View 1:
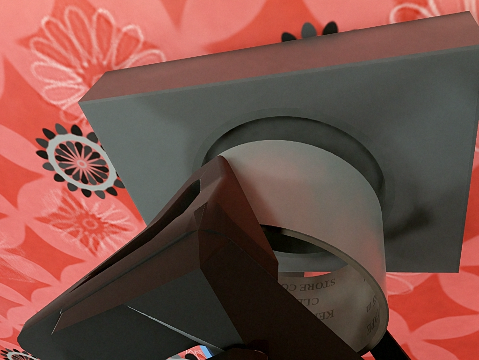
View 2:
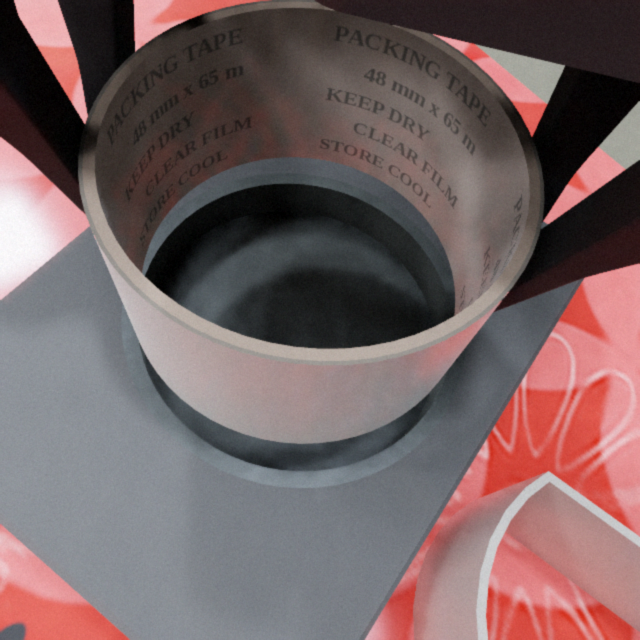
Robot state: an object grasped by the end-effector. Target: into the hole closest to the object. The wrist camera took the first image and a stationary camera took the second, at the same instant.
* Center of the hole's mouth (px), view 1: (288, 194)
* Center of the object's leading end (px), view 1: (282, 219)
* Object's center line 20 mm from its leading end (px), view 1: (275, 254)
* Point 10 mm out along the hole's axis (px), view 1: (286, 209)
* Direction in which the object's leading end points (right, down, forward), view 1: [0.21, -0.62, 0.76]
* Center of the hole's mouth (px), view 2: (300, 311)
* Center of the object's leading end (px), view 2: (301, 278)
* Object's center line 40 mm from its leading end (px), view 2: (316, 169)
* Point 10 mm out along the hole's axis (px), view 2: (304, 294)
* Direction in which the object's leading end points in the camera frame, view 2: [-0.10, 0.44, 0.89]
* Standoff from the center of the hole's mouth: 18 mm
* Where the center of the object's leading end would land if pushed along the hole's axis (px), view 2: (294, 309)
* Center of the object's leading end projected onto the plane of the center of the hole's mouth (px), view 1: (286, 192)
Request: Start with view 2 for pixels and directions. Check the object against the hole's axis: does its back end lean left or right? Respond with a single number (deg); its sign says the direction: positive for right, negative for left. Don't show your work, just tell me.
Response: -3
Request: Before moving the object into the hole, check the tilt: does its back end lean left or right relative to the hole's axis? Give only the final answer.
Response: Left
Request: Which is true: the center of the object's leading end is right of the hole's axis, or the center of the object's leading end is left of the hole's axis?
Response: Left
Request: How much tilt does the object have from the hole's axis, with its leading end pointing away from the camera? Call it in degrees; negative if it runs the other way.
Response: -1
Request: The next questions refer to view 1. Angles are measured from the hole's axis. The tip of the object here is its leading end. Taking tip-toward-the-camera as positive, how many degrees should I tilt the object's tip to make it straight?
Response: 3 degrees
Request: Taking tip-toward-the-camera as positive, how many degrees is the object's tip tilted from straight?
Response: -3 degrees
